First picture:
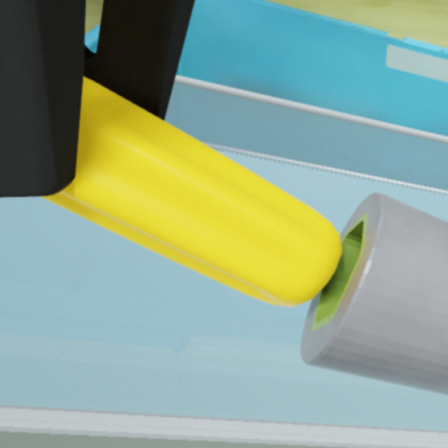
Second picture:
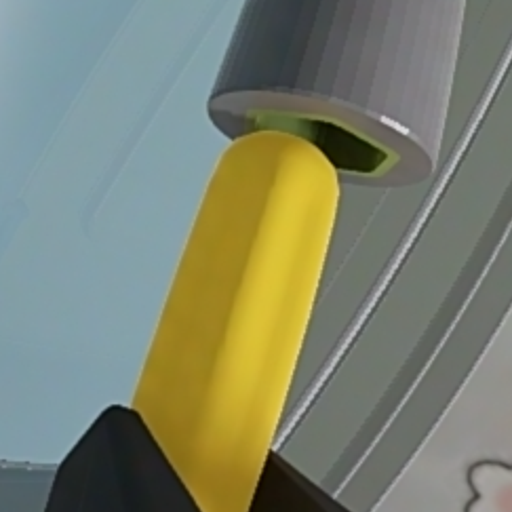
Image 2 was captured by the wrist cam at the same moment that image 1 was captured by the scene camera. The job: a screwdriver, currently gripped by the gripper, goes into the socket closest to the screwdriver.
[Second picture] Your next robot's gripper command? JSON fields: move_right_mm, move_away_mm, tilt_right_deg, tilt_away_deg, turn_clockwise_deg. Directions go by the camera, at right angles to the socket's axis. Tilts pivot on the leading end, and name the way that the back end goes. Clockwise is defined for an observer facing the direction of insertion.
{"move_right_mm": 4.0, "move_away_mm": -2.2, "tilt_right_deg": 0, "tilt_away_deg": 9, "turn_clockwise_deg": 0}

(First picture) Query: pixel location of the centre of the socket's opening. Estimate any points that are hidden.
(340, 269)

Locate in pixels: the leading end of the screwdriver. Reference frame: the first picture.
(328, 275)

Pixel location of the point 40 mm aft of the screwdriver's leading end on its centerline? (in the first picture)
(110, 159)

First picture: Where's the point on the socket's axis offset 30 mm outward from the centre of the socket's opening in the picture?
(161, 210)

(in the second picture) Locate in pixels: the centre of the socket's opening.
(318, 145)

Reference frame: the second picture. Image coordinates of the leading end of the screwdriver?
(287, 147)

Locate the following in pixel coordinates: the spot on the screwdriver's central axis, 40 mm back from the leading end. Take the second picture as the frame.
(196, 434)

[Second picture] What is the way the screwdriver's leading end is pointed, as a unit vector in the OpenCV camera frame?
[0.28, -0.84, 0.47]

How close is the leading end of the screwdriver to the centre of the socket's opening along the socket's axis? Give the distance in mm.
0.8 mm

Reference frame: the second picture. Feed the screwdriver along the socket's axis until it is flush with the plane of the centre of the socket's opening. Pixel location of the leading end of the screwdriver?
(288, 142)

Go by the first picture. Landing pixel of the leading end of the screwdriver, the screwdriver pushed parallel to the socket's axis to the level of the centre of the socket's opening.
(332, 276)

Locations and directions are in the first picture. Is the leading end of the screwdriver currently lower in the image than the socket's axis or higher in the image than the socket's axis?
lower

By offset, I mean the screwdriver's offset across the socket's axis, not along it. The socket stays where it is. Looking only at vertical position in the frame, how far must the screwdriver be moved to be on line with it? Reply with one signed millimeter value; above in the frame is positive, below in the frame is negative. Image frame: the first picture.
+1.6 mm
